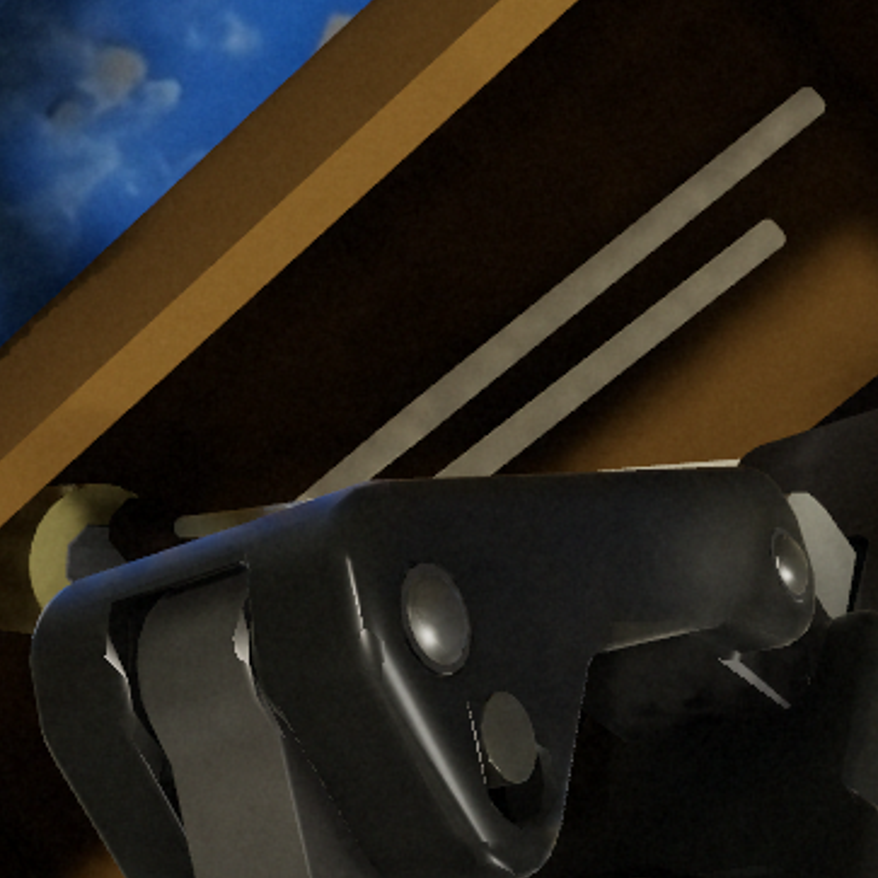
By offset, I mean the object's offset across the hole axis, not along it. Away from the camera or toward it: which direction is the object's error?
Away from the camera.
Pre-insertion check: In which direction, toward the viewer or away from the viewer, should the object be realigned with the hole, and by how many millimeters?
Toward the viewer, 3.7 mm
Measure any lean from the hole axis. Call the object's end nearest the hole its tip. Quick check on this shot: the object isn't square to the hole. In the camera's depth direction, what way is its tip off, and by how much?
Toward the camera, 3°
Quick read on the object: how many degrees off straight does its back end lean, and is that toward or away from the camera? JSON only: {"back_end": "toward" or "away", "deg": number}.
{"back_end": "away", "deg": 3}
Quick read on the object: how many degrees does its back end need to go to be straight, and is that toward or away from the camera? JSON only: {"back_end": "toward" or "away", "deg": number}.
{"back_end": "toward", "deg": 3}
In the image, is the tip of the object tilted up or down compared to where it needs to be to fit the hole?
down
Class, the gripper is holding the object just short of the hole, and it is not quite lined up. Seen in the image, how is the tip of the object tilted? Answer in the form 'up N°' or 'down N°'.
down 2°
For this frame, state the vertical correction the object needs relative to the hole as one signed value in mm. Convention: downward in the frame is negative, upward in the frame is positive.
-5.7 mm
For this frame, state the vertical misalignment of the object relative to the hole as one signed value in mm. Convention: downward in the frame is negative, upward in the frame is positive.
+5.7 mm
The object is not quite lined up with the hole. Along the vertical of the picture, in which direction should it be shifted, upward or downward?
Downward
